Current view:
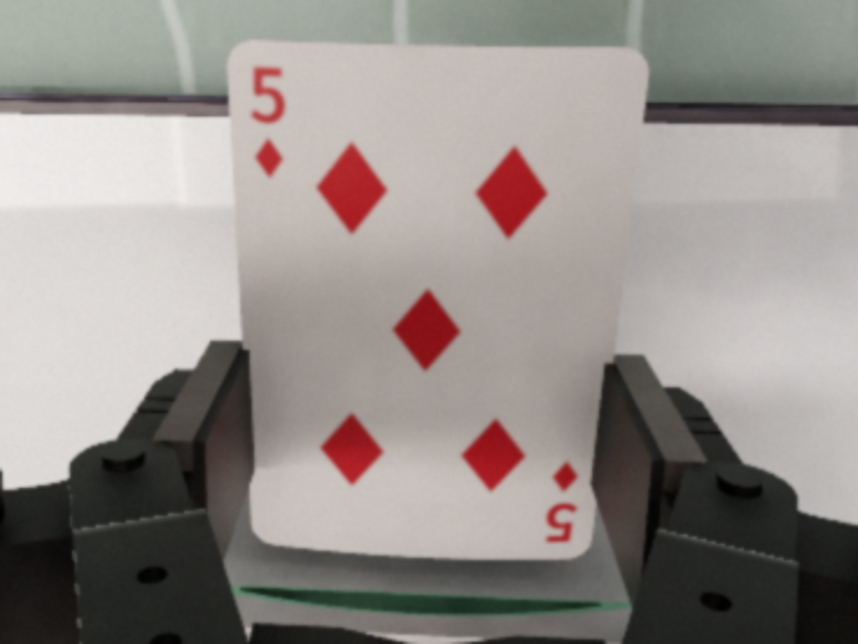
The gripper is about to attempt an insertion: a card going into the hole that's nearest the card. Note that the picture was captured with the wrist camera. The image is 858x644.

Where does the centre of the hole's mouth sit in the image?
(418, 604)
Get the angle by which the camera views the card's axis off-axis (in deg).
47°
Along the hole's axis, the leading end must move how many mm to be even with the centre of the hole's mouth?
5 mm
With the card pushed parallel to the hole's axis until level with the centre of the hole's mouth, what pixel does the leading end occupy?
(418, 579)
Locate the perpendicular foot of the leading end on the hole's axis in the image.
(419, 577)
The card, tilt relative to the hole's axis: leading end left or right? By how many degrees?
0°
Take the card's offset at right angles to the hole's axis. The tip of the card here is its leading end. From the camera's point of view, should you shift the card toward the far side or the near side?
The near side
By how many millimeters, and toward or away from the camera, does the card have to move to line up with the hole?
6 mm toward the camera.
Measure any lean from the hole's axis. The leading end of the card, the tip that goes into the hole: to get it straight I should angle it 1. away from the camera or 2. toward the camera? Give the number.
2
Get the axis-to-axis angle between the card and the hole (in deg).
9°
